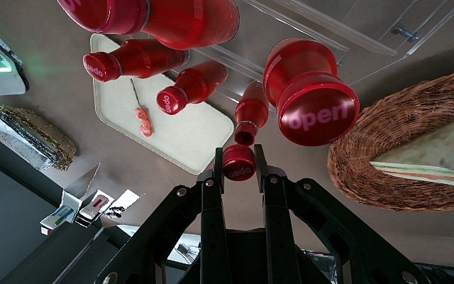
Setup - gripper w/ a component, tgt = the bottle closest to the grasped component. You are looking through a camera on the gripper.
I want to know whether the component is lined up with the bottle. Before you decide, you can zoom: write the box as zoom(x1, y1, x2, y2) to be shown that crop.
zoom(200, 90, 300, 190)
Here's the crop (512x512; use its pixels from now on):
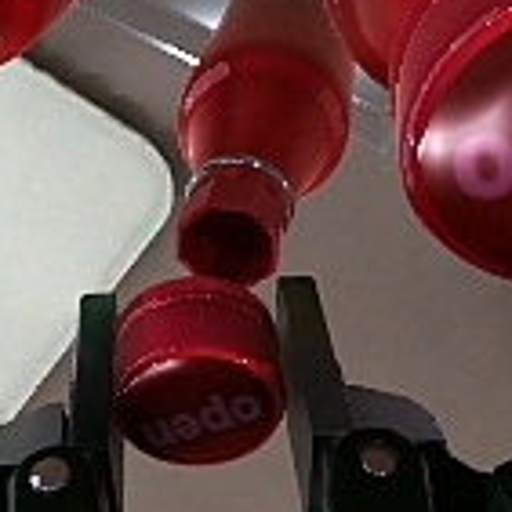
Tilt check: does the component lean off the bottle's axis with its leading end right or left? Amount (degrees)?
left, 13 degrees
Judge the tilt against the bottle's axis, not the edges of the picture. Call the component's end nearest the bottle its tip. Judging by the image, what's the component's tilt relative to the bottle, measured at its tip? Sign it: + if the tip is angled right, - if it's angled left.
-13°
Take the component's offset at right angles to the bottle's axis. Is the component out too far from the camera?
No
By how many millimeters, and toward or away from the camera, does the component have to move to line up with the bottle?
4.0 mm away from the camera.
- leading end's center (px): (194, 342)
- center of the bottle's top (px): (226, 248)
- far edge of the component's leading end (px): (179, 399)
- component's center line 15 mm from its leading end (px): (198, 403)
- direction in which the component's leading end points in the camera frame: [0.02, -0.58, 0.82]
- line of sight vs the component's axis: 41 degrees
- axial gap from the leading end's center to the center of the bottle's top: 36.1 mm
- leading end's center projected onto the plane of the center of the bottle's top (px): (226, 232)
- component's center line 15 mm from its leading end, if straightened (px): (176, 402)
